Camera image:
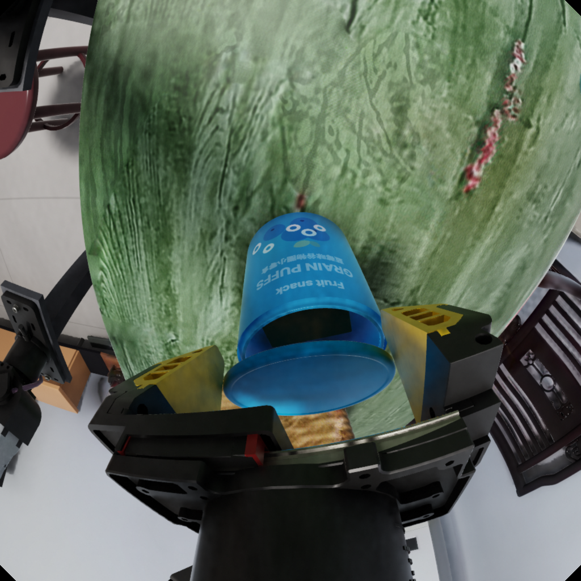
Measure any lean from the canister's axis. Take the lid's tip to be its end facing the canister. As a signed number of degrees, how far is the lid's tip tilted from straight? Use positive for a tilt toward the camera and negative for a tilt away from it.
+9°
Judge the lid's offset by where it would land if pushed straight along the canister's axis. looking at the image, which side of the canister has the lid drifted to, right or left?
left
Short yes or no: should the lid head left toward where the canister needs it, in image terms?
No
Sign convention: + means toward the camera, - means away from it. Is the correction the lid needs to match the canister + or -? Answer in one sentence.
The correction is +.
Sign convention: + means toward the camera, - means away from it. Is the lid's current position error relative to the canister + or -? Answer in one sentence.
The error is -.
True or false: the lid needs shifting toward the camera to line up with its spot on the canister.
True
